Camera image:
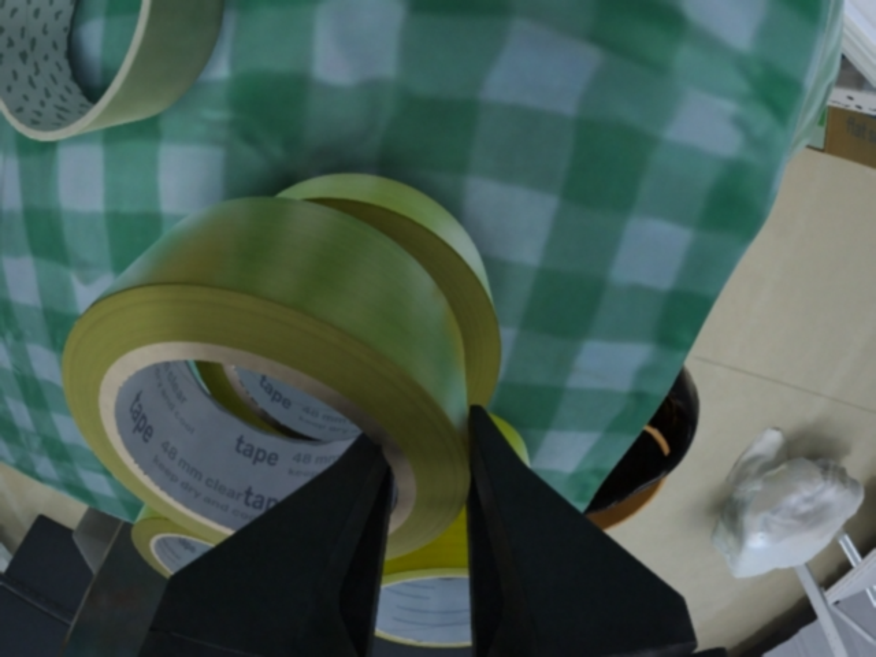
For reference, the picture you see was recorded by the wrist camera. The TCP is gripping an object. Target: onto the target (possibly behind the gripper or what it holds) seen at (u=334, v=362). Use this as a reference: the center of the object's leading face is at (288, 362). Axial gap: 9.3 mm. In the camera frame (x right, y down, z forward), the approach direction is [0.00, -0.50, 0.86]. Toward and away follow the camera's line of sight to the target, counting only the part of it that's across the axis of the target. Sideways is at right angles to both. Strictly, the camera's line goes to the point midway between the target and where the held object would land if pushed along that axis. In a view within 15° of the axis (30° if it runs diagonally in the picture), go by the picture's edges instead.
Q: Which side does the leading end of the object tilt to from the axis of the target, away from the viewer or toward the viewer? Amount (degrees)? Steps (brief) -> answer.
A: If it were straight, the object would be seen about 39° from end-on
It's seen about 45° from end-on
Its rear end leans 45 - 39 = 6° away from the viewer, so its leading end points toward the viewer
=> 6° toward

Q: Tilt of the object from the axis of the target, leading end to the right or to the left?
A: Left

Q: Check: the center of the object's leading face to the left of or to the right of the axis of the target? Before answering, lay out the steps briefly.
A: Leading end at (288, 362), target at (334, 362)
Gap along the axis ≈ 9.3 mm
Pushed straight on, it lands at (296, 346)
Its miss has a component of 41.7 px to the left
Scale that way ≈ 2.98 px/mm
Offset = 41.7 / 2.98 = 14.0 mm
=> Left

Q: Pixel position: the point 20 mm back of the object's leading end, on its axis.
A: (270, 408)

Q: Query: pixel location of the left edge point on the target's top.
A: (187, 296)

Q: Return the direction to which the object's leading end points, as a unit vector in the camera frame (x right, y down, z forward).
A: [0.01, -0.60, 0.80]

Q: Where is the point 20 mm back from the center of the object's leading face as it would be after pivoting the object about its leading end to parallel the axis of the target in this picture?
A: (269, 402)
